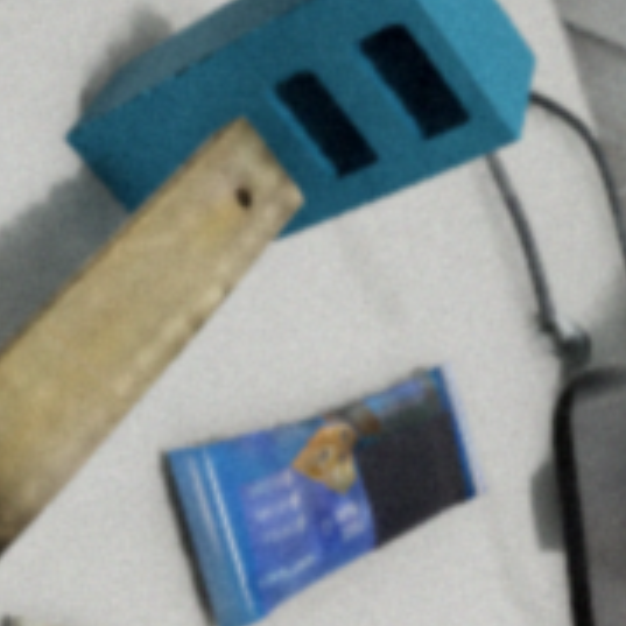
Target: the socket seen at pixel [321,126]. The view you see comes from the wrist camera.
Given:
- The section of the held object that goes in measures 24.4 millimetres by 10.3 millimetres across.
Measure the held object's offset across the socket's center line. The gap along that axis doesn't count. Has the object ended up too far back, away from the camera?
Yes
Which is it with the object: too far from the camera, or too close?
Too far from the camera, 5.6 mm.
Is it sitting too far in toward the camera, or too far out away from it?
Too far out away from it
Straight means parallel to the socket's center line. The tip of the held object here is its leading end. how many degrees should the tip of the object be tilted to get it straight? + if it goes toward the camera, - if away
+6°
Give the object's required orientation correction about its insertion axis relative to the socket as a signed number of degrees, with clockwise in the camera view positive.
5°
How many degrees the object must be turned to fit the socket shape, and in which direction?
5° clockwise
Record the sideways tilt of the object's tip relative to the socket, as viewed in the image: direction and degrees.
Right, 9°
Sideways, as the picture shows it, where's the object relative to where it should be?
Too far left
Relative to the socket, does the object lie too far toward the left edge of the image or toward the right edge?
It lies too far toward the left edge.
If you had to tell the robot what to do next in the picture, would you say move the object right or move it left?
I'd say move it right.
